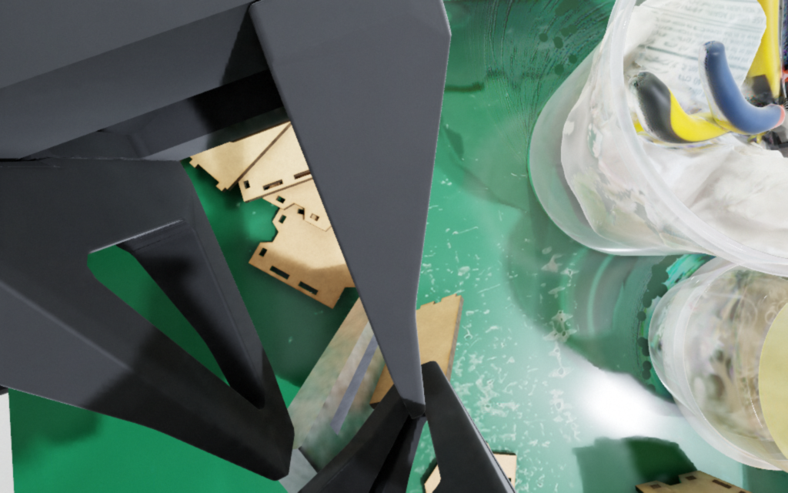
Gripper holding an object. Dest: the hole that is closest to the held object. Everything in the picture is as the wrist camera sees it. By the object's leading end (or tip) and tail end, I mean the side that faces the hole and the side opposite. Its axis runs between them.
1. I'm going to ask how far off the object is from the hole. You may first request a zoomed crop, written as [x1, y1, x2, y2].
[300, 220, 540, 460]
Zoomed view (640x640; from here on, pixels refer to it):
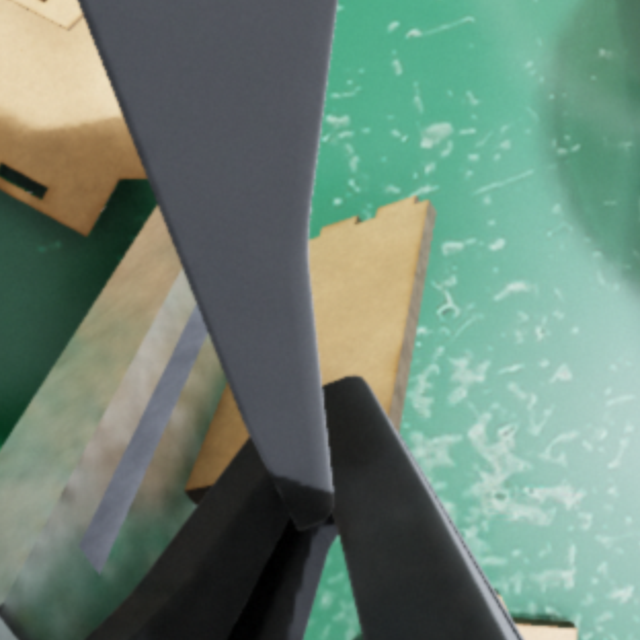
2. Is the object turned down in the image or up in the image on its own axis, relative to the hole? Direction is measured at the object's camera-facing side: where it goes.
down
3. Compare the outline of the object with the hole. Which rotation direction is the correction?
Clockwise
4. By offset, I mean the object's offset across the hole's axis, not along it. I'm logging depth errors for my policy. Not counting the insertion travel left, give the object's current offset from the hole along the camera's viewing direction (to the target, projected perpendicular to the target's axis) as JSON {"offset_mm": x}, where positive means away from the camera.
{"offset_mm": 17}
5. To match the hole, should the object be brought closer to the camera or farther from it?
Closer
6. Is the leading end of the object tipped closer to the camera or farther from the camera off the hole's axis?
farther
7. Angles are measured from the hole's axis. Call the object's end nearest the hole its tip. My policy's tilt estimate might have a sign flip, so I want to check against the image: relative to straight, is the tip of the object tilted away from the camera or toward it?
The tip is tilted away from the camera.
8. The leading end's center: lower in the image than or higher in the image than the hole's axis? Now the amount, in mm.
0 mm
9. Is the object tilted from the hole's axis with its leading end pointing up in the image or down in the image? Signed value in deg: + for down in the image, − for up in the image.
0
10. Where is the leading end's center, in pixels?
(243, 358)
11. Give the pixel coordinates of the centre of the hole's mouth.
(173, 379)
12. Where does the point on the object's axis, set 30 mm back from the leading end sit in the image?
(407, 312)
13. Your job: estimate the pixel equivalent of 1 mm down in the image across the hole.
7.1
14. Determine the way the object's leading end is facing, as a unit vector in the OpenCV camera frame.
[-0.81, 0.37, 0.45]
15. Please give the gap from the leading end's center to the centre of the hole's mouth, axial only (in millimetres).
2 mm
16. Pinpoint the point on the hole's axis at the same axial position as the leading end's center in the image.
(185, 376)
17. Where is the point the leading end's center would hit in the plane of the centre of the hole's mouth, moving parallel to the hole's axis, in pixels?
(232, 361)
